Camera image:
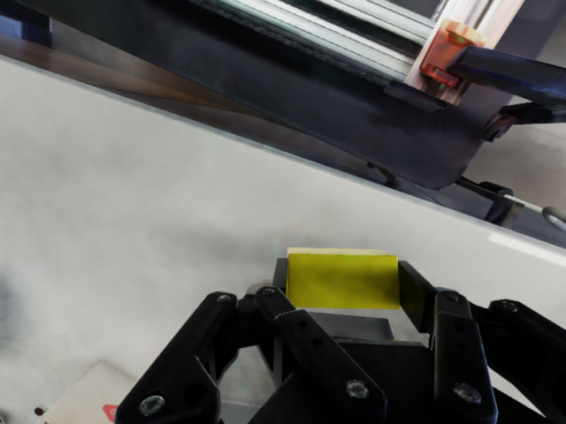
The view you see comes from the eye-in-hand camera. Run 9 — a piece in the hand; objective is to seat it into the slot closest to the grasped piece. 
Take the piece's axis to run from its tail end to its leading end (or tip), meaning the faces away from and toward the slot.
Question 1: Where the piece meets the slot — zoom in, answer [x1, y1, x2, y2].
[200, 194, 430, 424]
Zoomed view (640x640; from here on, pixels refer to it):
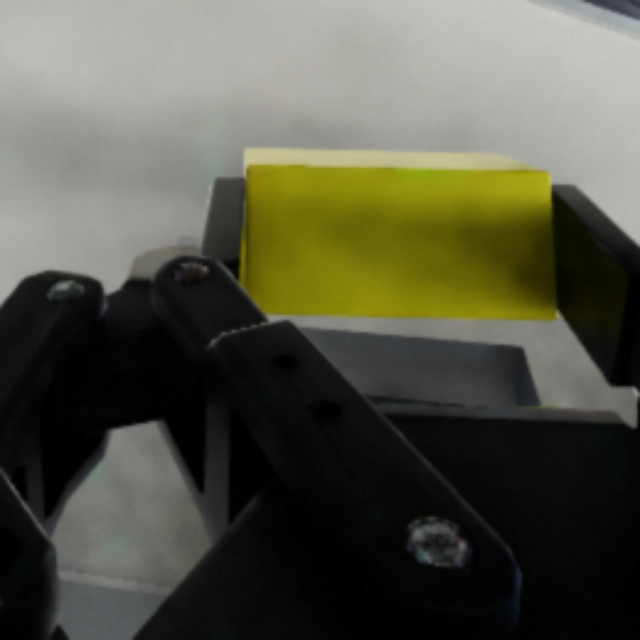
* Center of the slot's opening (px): [386, 378]
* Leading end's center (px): [386, 296]
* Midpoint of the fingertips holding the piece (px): [385, 212]
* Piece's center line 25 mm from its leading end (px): [388, 178]
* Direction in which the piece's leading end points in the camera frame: [-0.02, 1.00, -0.02]
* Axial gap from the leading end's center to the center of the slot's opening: 19.0 mm
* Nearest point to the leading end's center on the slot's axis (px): [389, 302]
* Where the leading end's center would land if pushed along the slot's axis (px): [384, 371]
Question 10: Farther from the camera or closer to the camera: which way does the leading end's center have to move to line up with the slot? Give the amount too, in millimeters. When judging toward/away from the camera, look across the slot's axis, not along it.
Closer, 2.1 mm
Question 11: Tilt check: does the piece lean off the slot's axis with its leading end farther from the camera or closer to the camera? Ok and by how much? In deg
Closer, 17 deg
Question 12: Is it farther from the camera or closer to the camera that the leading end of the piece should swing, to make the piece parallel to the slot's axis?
Farther
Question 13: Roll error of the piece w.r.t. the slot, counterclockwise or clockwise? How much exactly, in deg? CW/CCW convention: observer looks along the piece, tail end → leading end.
Counterclockwise, 9 deg
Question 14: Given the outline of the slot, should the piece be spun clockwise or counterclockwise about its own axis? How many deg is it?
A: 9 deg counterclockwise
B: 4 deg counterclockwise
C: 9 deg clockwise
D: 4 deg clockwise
C
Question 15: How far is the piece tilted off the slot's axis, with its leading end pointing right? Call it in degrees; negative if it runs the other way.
1
